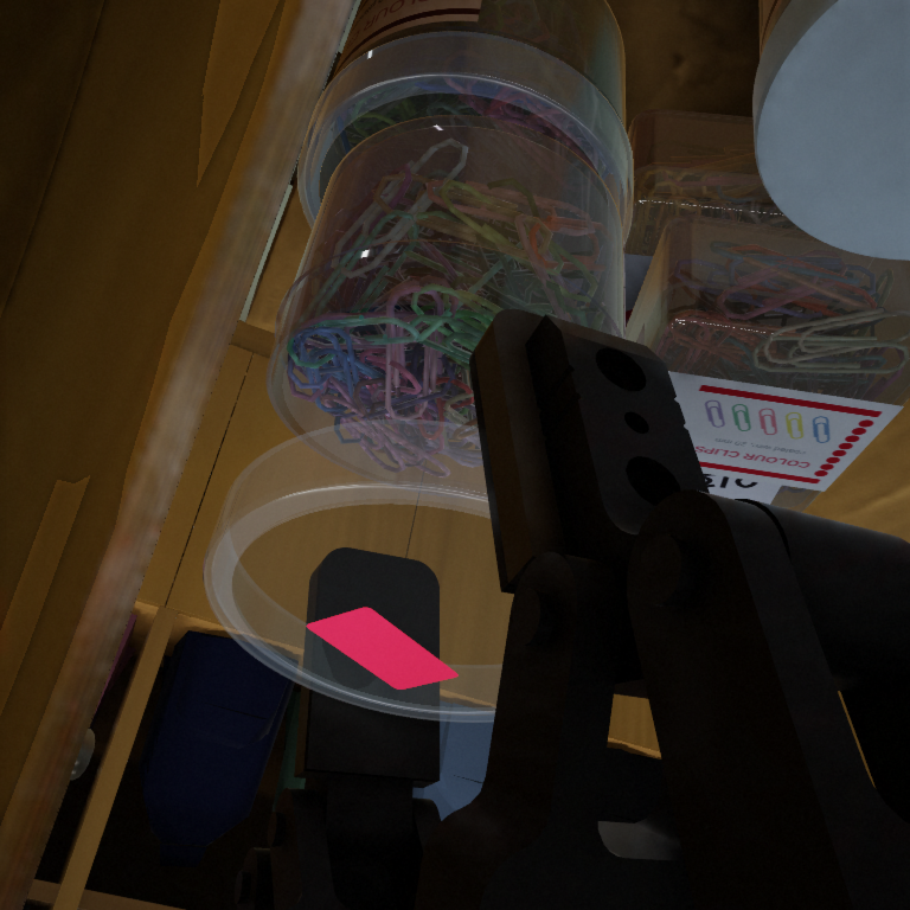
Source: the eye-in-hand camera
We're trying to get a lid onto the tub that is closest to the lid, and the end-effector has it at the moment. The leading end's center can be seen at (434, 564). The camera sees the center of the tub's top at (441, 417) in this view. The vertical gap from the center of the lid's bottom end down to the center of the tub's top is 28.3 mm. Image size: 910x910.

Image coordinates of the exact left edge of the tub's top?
(281, 391)

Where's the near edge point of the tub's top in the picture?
(456, 318)

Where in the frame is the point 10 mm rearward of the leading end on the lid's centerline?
(424, 626)

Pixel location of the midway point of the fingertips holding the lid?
(450, 474)

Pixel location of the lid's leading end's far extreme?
(417, 663)

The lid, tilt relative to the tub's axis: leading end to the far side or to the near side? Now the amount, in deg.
Far side, 11°

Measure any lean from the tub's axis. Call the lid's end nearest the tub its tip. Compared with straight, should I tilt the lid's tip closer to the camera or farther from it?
Closer to the camera.

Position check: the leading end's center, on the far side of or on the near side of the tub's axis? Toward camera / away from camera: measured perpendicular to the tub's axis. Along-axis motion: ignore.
Near side

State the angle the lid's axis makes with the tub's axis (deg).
11°
